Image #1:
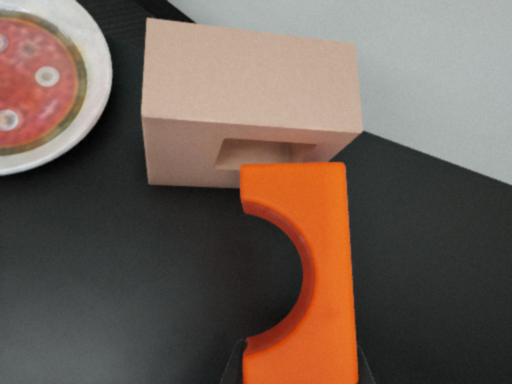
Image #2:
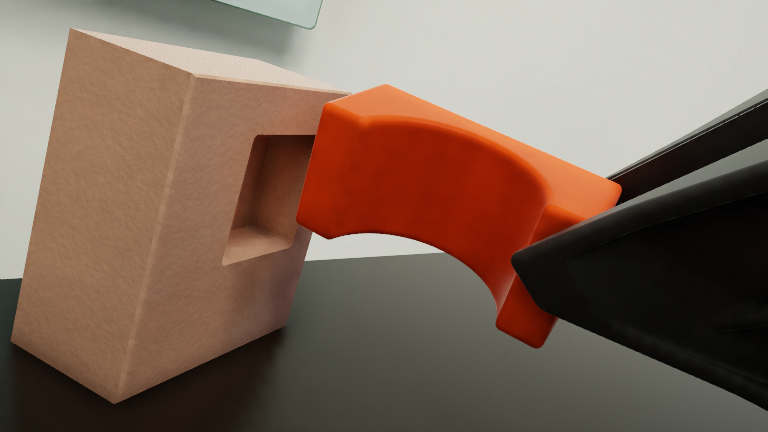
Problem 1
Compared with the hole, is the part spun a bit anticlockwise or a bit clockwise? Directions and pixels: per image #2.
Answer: anticlockwise
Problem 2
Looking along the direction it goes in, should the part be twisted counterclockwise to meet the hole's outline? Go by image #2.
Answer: No.
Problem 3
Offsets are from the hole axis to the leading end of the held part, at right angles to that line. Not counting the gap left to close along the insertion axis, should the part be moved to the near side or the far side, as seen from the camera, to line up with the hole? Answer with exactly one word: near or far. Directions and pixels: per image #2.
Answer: near
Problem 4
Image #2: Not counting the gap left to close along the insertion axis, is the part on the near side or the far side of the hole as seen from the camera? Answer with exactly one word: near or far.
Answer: far
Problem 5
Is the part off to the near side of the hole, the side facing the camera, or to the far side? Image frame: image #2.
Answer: far
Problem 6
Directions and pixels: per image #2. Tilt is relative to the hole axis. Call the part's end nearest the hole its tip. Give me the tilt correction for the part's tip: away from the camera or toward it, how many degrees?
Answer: Away from the camera, 2.3°
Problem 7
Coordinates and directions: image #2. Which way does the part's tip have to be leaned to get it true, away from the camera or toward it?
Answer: Away
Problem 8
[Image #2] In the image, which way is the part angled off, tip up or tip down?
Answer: Tip up
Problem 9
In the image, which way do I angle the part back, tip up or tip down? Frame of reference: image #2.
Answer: Tip down
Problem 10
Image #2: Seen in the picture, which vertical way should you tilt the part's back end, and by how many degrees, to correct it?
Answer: Up, 4.0°
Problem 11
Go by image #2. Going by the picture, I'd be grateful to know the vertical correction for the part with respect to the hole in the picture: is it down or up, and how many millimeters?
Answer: Down, 16 mm
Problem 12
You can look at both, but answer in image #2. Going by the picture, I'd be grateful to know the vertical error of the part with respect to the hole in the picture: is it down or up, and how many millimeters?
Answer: Up, 16 mm
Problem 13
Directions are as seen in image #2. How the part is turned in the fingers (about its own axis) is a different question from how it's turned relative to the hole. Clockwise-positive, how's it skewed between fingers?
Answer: +4.9°
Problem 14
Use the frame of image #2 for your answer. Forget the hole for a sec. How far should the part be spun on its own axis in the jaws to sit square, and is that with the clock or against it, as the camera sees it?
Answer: 4.9 degrees against the clock
